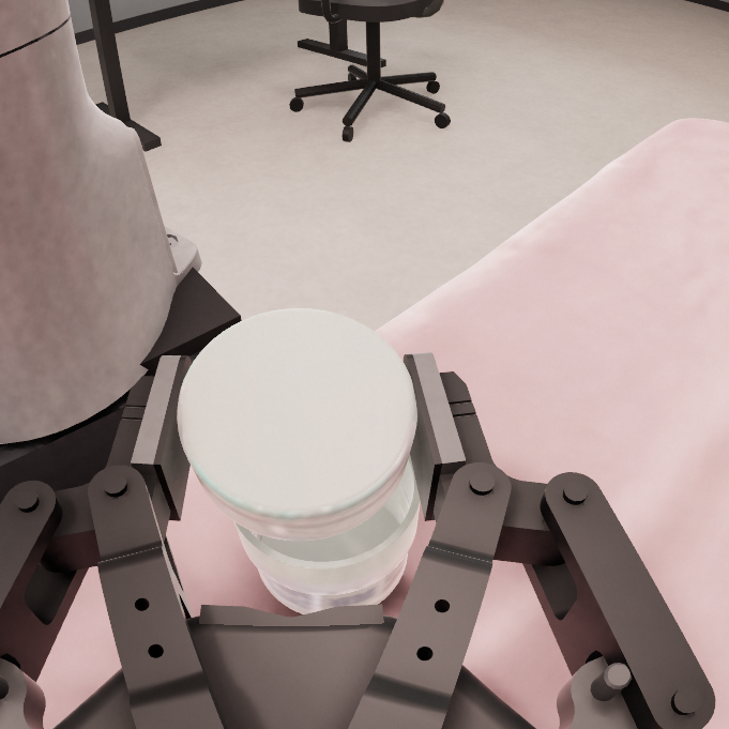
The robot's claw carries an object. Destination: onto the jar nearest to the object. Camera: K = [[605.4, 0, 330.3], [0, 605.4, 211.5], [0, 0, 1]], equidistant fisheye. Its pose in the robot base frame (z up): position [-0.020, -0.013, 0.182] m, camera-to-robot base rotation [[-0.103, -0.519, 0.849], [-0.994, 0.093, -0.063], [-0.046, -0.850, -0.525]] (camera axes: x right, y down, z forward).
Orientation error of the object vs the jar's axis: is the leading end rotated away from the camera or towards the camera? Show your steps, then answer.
Leading end at [299, 437]
20 mm back along its center line: [295, 401]
If it were straight, that would be at [292, 386]
The difference has a component of 13.6 px towards the camera
At about 3.23 px/mm, that's 13.6 / 3.23 = 4.2 mm
Its back end leans asin(4.2 / 20) = 12° that way, so its leading end points away from the camera
Final answer: Away

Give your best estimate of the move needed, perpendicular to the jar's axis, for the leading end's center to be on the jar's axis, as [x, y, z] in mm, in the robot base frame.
[-6.7, -4.8, 0.0]

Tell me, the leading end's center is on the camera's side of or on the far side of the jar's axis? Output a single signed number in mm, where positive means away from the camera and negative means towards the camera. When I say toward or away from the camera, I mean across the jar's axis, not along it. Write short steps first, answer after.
Leading end at [299, 437], jar at [323, 482]
Gap along the axis ≈ 11.7 mm
Pushed straight on, it lands at [303, 463]
Its miss has a component of 20.8 px away from the camera
Scale that way ≈ 3.05 px/mm
Offset = 20.8 / 3.05 = 6.8 mm
Final answer: 6.8

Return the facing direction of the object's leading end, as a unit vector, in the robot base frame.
[0.21, 0.02, -0.98]

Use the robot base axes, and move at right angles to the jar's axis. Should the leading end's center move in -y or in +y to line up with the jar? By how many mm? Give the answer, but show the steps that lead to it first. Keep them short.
Move right ≈ 4.7 mm, along [0.02, -1.00, 0.00]
Move away from the camera ≈ -6.8 mm, along [1.00, 0.02, 0.00]
y: 4.7 × -1.0 + -6.8 × 0.02 = -4.8 mm
Final answer: -y, 4.8 mm

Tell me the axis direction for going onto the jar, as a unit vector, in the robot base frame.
[0.00, 0.00, -1.00]

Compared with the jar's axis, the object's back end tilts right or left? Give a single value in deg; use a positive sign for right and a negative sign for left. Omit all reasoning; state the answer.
1

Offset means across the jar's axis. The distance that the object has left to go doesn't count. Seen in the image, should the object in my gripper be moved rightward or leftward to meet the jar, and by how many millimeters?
Rightward, 4.7 mm

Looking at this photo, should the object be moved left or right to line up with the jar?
It should be moved right.
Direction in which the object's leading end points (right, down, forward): [0.00, 0.72, 0.69]
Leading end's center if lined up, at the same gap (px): [321, 457]
